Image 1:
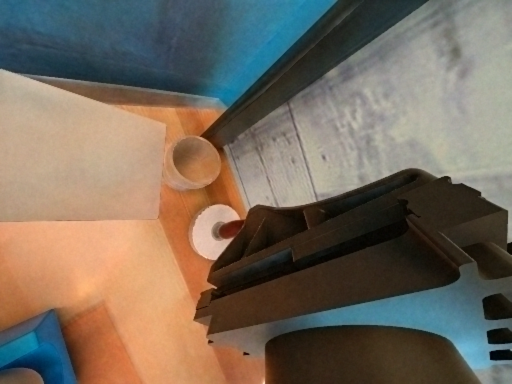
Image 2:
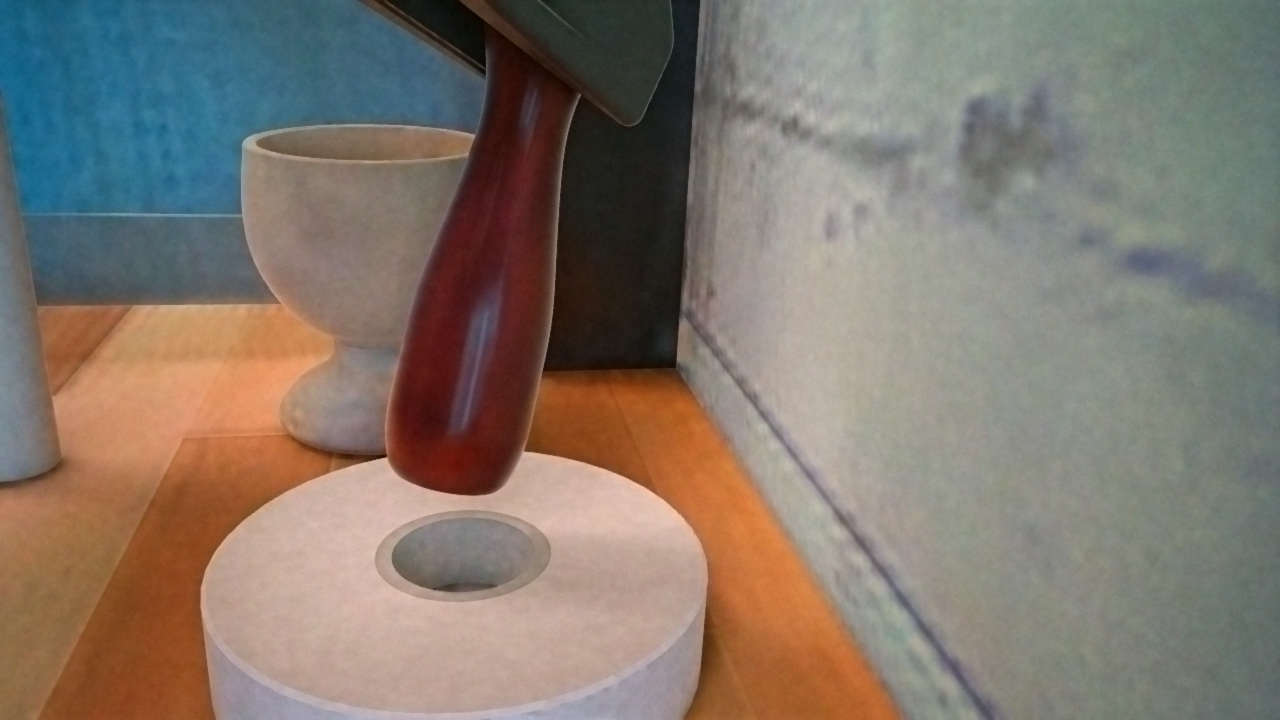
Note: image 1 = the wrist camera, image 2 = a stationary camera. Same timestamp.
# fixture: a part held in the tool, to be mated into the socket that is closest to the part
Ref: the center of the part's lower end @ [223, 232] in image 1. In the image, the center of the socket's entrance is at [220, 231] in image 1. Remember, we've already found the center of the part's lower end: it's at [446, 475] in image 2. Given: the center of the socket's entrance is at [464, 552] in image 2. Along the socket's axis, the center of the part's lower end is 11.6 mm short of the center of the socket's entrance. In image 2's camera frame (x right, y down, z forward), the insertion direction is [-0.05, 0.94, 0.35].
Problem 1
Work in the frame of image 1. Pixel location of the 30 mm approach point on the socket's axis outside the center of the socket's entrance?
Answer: [232, 232]

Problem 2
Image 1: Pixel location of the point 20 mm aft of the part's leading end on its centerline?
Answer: [234, 228]

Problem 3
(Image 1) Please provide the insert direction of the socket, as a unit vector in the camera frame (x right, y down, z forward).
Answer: [-0.64, 0.13, 0.76]

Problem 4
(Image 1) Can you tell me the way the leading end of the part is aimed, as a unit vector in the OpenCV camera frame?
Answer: [-0.73, 0.34, 0.60]

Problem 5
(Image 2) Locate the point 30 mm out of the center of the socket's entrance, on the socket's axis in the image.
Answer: [461, 345]

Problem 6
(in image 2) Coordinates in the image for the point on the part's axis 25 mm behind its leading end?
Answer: [487, 292]

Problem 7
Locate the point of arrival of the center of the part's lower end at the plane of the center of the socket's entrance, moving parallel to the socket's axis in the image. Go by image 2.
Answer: [448, 551]

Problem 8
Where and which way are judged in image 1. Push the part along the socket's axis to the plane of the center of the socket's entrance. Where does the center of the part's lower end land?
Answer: [218, 231]

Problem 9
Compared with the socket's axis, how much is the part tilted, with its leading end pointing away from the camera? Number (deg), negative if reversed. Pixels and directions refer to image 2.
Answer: -9

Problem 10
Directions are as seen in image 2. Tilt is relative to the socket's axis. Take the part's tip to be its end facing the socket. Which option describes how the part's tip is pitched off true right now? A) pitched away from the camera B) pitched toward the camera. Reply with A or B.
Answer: B

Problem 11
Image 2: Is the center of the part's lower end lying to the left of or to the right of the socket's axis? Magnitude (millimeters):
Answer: 2.1 mm left

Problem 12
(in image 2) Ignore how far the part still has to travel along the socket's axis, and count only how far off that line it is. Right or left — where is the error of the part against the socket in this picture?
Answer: Left

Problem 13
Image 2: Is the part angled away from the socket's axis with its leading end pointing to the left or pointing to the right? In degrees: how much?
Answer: 13° left

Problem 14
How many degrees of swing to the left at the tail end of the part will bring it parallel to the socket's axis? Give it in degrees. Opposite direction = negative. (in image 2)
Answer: 13
